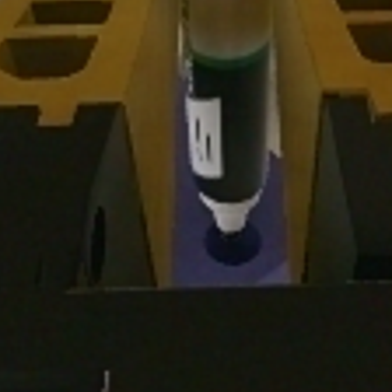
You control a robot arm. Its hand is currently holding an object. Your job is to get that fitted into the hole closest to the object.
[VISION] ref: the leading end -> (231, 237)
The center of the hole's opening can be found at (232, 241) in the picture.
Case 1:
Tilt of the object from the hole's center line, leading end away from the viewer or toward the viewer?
Away
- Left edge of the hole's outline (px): (203, 240)
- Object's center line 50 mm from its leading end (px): (228, 98)
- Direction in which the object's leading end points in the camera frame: [0.02, 0.72, 0.69]
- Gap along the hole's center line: 0.09 cm
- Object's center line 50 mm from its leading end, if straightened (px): (231, 72)
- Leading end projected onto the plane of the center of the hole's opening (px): (231, 240)
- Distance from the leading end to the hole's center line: 0.04 cm
